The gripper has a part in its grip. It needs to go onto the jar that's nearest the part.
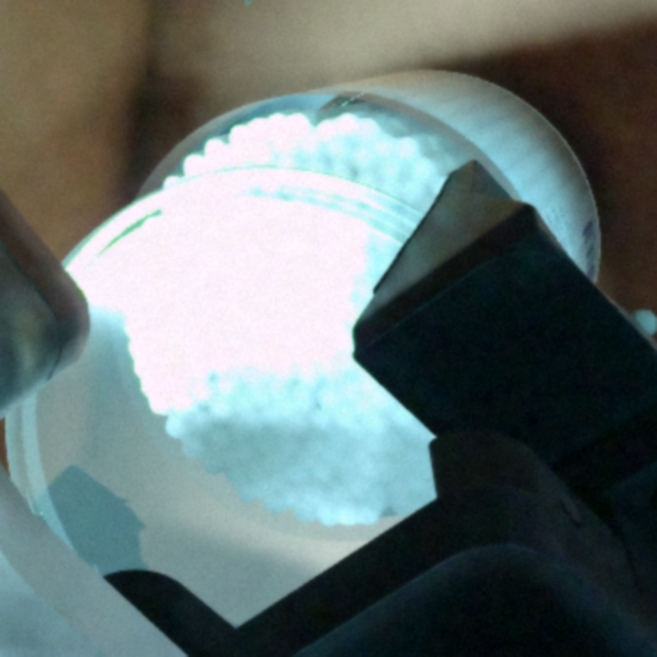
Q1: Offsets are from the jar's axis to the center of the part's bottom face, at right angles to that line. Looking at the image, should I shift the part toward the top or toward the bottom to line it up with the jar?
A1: Shift it toward the top of the image.

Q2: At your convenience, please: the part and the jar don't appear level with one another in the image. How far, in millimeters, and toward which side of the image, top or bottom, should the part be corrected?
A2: Toward the top, 9.7 mm

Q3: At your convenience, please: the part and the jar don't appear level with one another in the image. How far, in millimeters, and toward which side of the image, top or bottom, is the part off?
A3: Toward the bottom, 9.7 mm

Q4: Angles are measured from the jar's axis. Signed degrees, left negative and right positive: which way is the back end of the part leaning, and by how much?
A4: +3°

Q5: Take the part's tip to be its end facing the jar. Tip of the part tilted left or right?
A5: Left

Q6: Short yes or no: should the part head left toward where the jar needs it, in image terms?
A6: Yes

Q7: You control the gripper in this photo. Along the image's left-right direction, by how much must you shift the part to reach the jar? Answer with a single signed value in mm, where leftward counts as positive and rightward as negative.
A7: +5.2 mm
